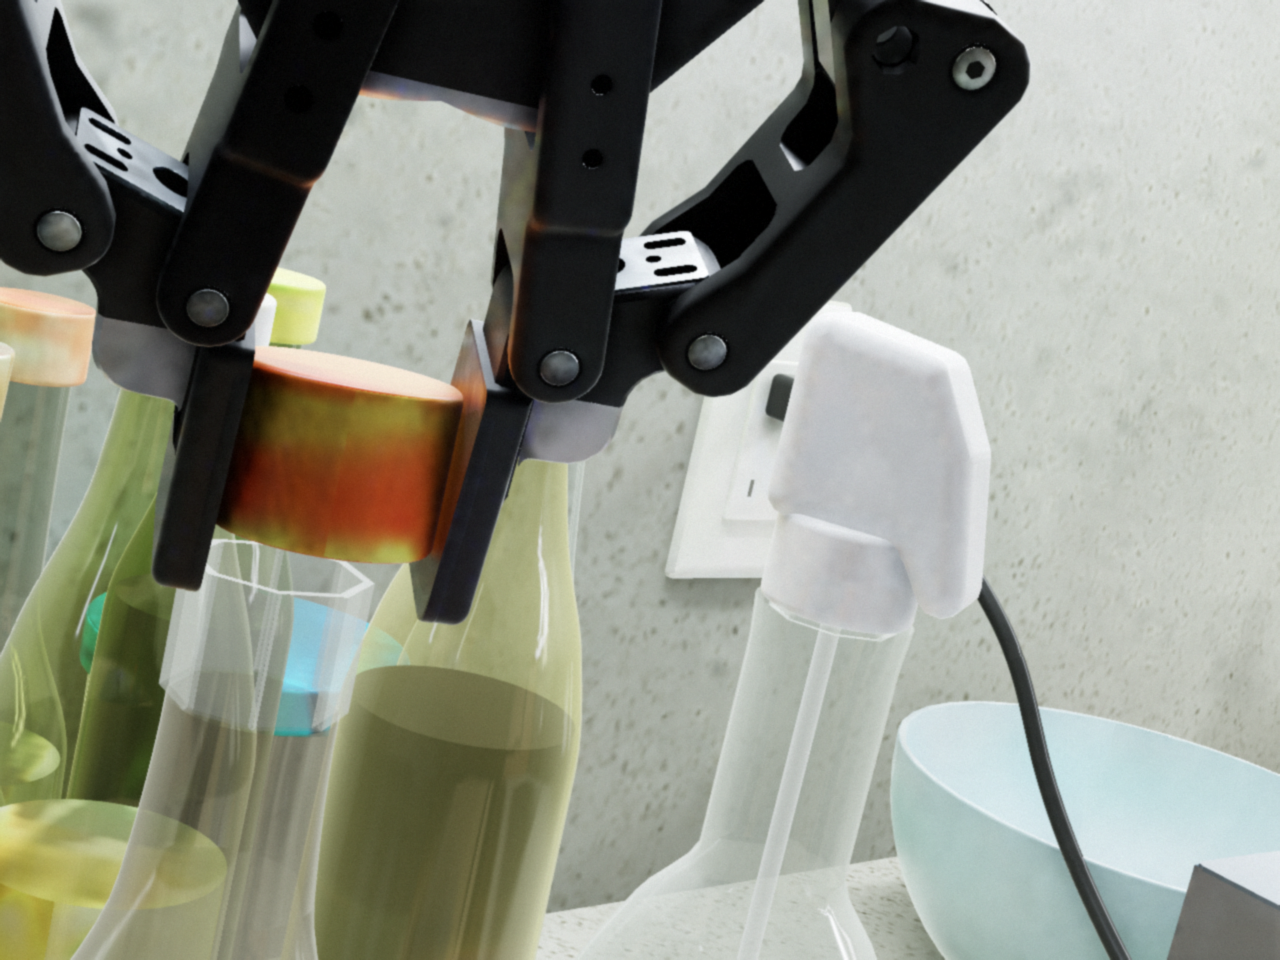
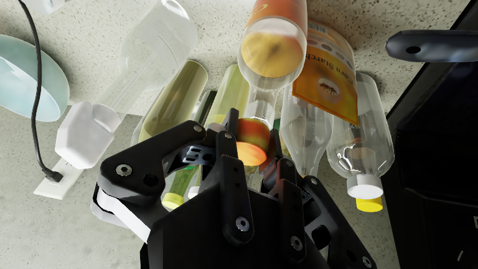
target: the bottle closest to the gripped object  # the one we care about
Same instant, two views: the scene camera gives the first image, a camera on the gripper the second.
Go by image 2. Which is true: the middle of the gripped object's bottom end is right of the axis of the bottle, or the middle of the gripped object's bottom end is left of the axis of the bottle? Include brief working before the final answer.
Leading end at (250, 130), bottle at (256, 127)
Gap along the axis ≈ 5.4 mm
Pushed straight on, it lands at (251, 125)
Its miss has a component of 4.9 px left
Scale that way ≈ 1.26 px/mm
Offset = 4.9 / 1.26 = 3.9 mm
Answer: left
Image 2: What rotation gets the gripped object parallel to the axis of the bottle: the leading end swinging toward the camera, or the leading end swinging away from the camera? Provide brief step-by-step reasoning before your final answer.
If it were straight, the gripped object would be seen about 51° from end-on
It's seen about 53° from end-on
Its tail end leans 53 - 51 = 2° away from the camera, so its leading end points toward the camera
Answer: away
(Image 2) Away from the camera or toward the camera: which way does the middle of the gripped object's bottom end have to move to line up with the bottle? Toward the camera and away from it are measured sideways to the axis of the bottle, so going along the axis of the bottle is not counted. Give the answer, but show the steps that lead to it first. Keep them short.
Image 2: leading end at (250, 130), bottle at (256, 127)
Image 1: leading end at (318, 534), bottle at (280, 567)
Let g be the gap along the axis, d the offset away from image 2's camera, and s the offset to the right in image 2
s ≈ -3.9 mm
In image 2 it looks 2.9 mm out along the axis: 0.76 g + 0.65 d + 0.01 s = 2.9
In image 1 it looks 5.3 mm out along the axis: 0.97 g + 0.23 d - 0.13 s = 5.3
Solving: g = 5.4 mm, d = -1.7 mm
Answer: away
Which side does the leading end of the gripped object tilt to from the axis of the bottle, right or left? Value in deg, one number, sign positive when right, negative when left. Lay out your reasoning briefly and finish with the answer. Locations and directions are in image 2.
Leading end at (250, 130)
20 mm back along its center line: (245, 151)
If it were straight, that would be at (246, 151)
The difference has a component of 0.4 px left
At about 1.39 px/mm, that's 0.4 / 1.39 = 0.3 mm
Its tail end leans asin(0.3 / 20) = 1° that way, so its leading end points right
Answer: 1
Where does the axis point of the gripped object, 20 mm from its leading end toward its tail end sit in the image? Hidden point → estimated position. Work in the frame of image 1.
(346, 389)
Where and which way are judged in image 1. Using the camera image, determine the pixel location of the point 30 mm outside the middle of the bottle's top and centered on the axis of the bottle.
(322, 351)
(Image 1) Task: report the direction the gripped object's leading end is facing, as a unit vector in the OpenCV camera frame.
[-0.21, 0.97, 0.15]
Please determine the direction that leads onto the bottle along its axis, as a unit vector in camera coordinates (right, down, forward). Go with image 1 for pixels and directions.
[-0.22, 0.96, 0.18]
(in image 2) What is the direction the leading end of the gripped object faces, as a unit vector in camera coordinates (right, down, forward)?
[0.22, -0.78, 0.58]
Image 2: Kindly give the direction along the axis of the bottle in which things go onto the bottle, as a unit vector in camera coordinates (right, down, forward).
[0.20, -0.77, 0.61]
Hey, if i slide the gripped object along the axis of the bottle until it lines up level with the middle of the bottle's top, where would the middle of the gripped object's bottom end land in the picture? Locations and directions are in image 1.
(311, 572)
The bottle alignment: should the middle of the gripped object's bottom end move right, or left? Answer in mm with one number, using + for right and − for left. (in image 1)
-4.2
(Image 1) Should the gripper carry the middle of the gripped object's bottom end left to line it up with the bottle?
yes
